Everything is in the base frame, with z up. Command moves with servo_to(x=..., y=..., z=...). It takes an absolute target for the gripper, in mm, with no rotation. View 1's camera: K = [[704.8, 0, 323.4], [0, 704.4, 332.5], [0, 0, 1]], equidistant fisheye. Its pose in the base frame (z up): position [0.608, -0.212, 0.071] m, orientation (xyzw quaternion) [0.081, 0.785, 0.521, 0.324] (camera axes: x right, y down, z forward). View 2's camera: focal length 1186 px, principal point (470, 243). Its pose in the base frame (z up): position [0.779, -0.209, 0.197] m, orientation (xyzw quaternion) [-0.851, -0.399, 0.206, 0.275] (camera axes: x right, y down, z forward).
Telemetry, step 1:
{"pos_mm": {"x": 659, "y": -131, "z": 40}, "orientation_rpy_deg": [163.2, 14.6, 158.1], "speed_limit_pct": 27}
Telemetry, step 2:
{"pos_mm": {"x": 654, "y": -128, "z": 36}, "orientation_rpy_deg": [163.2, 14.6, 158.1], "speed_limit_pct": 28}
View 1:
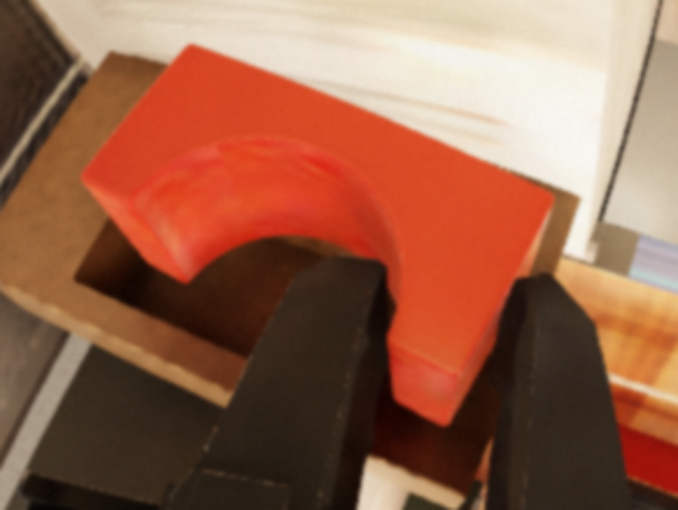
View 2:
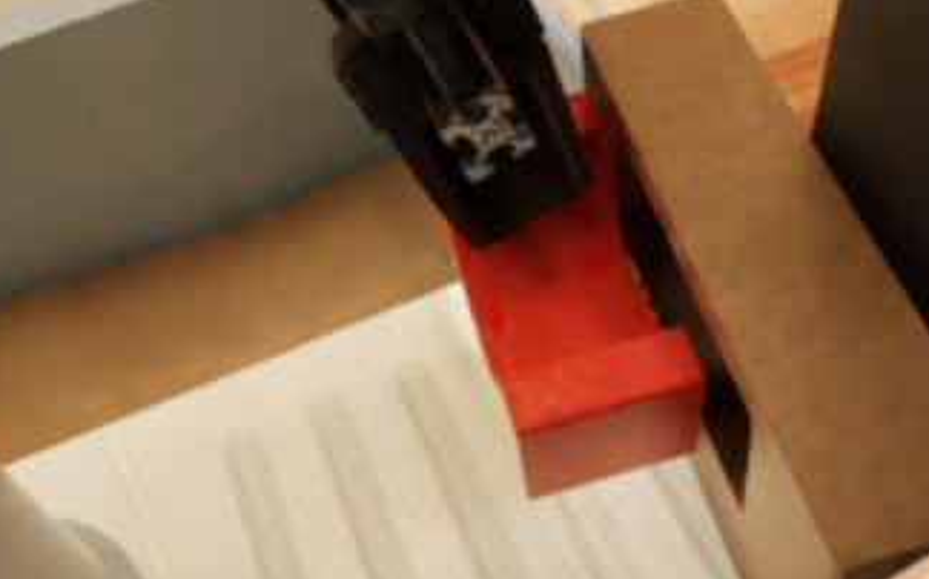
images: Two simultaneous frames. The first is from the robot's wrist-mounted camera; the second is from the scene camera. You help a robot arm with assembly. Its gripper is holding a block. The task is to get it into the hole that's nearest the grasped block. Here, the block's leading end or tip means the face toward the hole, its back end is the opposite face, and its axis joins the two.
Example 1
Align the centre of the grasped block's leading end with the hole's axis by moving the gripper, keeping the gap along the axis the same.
servo_to(x=667, y=-134, z=41)
